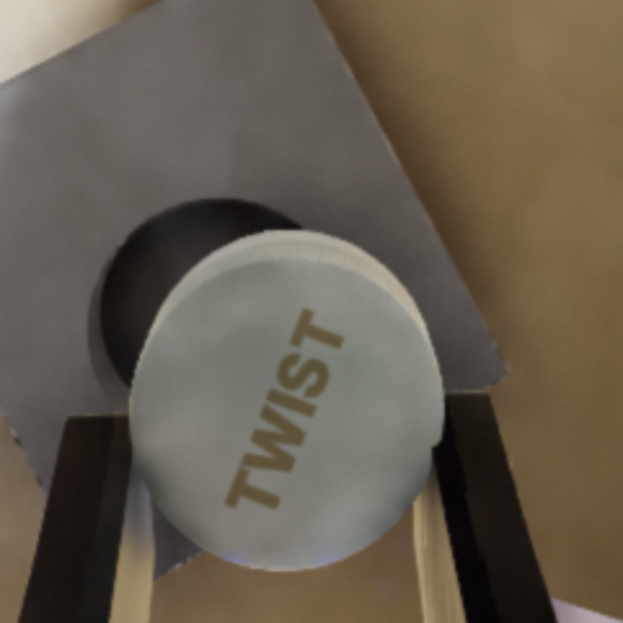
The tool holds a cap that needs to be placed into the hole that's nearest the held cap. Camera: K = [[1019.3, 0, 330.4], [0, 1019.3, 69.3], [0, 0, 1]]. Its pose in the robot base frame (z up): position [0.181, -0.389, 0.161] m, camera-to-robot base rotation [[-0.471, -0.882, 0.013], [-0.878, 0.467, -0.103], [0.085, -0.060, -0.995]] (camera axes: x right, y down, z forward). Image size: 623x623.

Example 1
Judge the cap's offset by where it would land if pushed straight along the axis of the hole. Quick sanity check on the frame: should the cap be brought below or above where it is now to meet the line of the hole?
Above

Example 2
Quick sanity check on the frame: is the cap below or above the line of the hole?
Below
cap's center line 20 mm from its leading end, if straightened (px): [297, 417]
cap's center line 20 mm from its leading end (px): [285, 411]
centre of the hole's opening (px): [217, 324]

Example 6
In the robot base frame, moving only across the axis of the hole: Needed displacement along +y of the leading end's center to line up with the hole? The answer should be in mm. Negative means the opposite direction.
6.6
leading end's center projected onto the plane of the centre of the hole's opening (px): [282, 339]
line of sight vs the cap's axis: 11°

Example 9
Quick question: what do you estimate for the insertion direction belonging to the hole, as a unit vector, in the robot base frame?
[0.00, 0.00, -1.00]

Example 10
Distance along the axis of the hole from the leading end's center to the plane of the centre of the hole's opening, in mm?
Unclear when looking along the axis: probably 8 to 23 mm. A side view would settle it.

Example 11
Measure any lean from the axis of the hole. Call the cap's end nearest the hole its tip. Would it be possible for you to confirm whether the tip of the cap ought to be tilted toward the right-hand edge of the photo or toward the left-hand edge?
It ought to be tilted toward the left-hand edge.

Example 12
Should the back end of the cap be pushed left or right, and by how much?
Right, 3°

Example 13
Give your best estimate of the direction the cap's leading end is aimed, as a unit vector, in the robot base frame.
[-0.05, -0.04, -1.00]
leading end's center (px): [288, 368]
